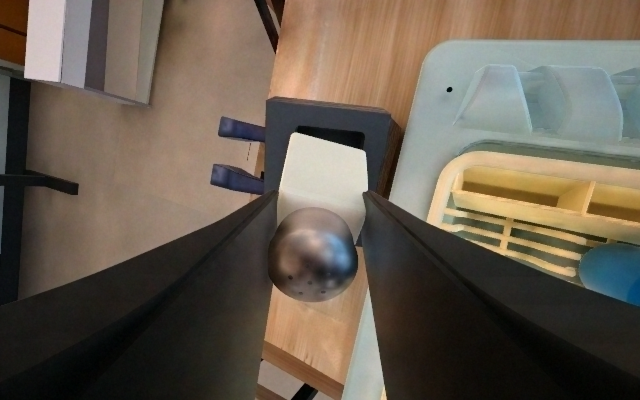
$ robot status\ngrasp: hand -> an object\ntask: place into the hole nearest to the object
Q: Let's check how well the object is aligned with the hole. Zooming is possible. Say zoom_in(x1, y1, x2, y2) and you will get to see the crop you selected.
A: zoom_in(230, 30, 500, 300)
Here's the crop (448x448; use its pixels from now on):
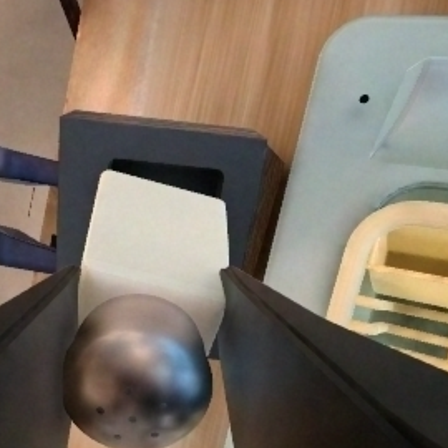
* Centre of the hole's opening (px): [160, 220]
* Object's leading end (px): [149, 241]
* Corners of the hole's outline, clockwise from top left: [108, 157], [225, 169], [207, 277], [101, 265]
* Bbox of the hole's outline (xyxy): [101, 157, 225, 277]
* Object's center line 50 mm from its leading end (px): [140, 330]
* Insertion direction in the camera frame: [0.03, -0.40, 0.92]
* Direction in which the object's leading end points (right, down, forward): [0.04, -0.43, 0.90]
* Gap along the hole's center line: 34 mm
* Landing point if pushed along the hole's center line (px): [152, 210]
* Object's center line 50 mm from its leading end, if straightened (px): [142, 323]

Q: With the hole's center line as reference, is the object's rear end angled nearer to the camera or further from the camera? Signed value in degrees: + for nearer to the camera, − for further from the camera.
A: -2

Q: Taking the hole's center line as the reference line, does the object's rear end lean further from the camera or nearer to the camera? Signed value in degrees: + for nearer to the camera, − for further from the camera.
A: -2

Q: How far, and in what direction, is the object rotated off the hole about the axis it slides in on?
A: 9 degrees clockwise

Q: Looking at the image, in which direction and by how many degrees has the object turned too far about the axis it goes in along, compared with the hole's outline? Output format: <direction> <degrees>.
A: clockwise 9

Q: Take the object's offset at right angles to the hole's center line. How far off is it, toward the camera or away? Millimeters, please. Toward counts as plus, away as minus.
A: +3 mm

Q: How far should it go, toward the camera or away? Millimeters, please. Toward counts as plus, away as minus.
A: -3 mm

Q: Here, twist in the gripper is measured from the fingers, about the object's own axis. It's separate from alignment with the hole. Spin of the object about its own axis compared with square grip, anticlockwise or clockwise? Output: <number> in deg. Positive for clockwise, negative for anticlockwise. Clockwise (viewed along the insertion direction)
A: 14

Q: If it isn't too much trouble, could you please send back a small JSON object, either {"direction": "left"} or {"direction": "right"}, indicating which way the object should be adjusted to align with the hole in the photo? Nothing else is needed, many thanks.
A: {"direction": "right"}

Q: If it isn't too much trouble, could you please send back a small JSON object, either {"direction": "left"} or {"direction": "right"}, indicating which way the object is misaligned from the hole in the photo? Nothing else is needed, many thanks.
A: {"direction": "left"}
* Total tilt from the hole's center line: 2°
